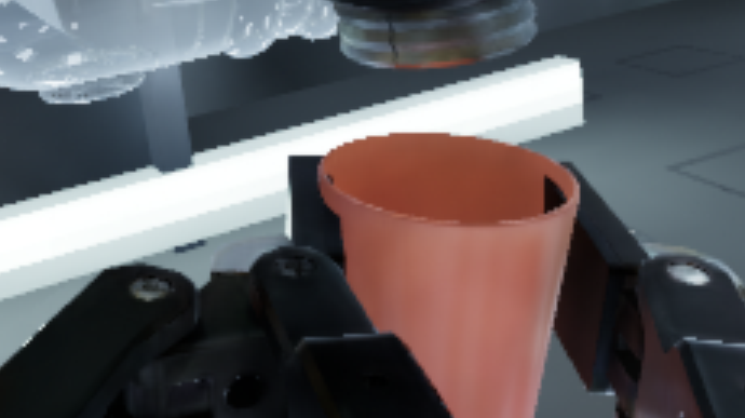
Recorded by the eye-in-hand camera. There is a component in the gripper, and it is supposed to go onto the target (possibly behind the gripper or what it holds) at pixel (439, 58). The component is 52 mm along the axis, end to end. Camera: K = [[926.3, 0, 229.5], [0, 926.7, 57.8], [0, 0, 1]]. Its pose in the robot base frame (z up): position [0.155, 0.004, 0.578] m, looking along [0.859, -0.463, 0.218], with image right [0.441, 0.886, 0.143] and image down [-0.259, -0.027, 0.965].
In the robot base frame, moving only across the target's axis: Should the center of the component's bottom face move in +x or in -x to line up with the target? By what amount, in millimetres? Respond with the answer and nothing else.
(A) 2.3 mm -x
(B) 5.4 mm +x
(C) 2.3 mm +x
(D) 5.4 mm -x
B
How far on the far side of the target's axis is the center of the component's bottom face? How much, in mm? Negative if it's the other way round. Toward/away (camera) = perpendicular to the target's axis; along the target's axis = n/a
-5.4
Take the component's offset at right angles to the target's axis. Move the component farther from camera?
Yes
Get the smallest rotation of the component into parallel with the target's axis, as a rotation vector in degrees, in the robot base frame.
[-7, 3, 0]
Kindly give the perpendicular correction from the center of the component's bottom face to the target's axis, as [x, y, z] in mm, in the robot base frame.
[5.4, -0.7, 0.0]
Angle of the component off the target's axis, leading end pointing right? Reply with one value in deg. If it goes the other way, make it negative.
+8
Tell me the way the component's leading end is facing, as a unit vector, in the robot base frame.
[0.05, 0.13, -0.99]
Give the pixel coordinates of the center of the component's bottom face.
[445, 169]
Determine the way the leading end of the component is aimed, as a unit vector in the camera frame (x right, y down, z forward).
[0.00, -0.97, -0.23]
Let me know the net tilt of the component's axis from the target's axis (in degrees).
8
